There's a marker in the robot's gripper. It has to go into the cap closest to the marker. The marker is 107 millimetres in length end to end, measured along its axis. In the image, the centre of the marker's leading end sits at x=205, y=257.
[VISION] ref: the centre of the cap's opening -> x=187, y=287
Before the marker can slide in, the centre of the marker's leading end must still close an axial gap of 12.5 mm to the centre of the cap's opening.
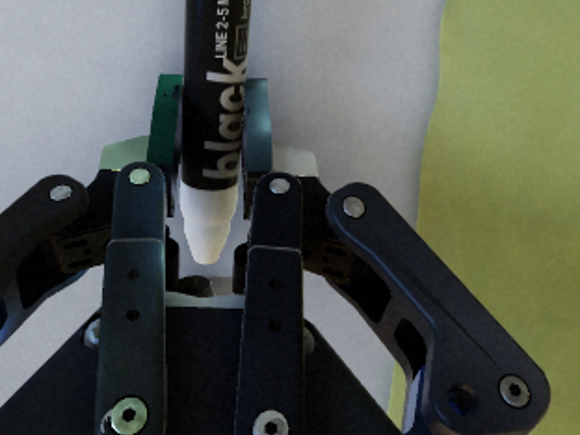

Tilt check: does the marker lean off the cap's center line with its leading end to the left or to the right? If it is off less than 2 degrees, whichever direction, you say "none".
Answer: left
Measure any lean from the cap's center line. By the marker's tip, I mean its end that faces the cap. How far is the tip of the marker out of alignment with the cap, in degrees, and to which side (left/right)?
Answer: 13 degrees, left
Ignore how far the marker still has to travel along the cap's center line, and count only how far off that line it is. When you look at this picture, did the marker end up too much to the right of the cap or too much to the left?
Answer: right
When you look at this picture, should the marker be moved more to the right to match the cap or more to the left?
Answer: left
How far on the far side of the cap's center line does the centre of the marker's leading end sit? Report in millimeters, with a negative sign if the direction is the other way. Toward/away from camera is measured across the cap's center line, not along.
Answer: -7.6
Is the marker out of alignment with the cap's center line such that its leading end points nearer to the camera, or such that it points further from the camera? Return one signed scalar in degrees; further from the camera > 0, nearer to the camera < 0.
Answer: 9
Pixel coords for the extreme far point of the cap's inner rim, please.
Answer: x=185, y=277
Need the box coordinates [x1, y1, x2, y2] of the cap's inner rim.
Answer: [166, 276, 208, 299]
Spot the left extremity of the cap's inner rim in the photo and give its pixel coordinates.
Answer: x=166, y=292
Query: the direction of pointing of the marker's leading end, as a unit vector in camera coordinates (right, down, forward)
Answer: [-0.05, 0.95, 0.31]
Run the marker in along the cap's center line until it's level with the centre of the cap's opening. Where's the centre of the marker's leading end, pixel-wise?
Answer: x=213, y=292
